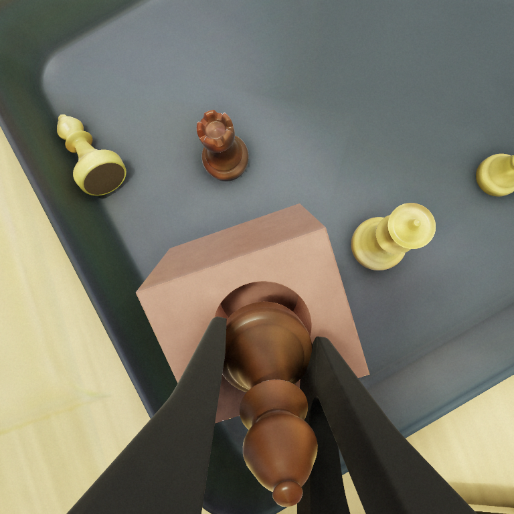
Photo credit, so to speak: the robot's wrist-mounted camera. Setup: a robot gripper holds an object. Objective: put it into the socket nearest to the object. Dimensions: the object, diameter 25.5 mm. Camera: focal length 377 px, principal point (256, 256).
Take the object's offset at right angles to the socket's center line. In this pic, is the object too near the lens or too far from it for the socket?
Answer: Too far
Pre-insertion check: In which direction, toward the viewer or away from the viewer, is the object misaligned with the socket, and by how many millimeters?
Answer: Away from the viewer, 2.0 mm
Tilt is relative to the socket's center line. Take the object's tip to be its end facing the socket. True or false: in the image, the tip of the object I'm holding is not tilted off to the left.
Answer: False
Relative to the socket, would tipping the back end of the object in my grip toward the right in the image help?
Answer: No
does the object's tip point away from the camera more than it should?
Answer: no
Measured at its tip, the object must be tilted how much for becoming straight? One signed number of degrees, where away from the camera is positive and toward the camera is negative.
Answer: +2°
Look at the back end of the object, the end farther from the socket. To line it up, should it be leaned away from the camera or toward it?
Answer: Toward it
